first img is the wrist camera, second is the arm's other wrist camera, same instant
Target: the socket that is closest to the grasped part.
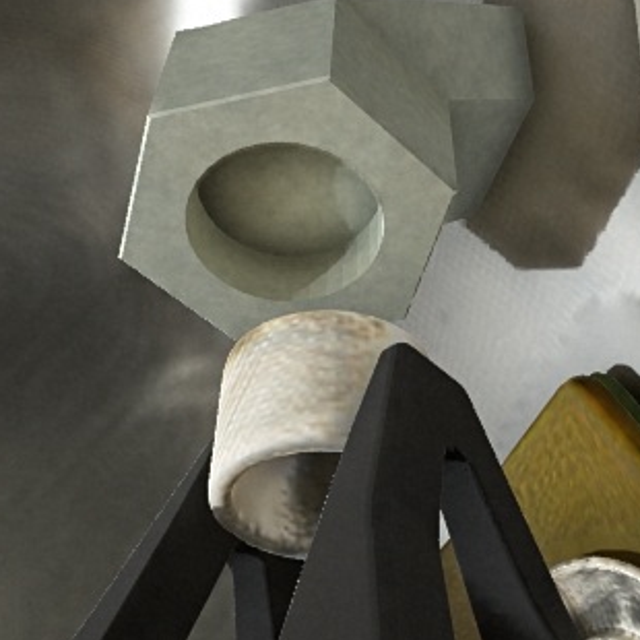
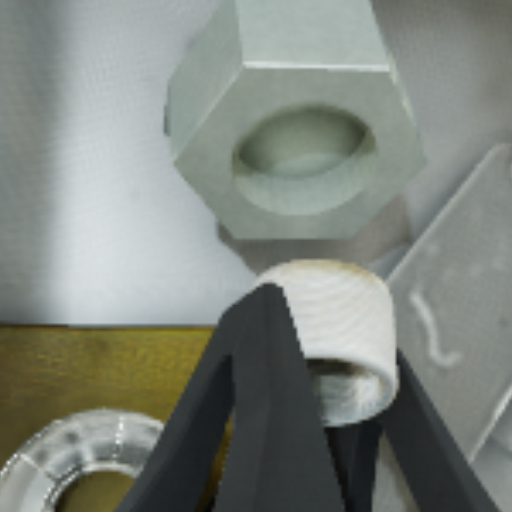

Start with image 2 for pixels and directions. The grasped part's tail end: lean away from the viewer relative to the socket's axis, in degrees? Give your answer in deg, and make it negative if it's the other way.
+0.4

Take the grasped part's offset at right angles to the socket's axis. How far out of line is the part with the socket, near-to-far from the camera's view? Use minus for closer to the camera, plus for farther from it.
+8.5 mm

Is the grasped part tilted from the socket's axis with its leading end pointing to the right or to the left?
right

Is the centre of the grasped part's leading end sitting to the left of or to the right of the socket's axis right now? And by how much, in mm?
left, 2.3 mm
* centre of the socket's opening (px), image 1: (284, 225)
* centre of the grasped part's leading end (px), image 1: (329, 375)
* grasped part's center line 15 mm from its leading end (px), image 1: (326, 469)
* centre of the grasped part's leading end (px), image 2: (319, 303)
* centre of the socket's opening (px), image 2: (305, 163)
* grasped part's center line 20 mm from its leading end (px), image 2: (317, 392)
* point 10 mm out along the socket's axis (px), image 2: (311, 195)
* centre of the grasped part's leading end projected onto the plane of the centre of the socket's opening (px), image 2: (299, 192)
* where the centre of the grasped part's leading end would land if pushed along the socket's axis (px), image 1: (336, 238)
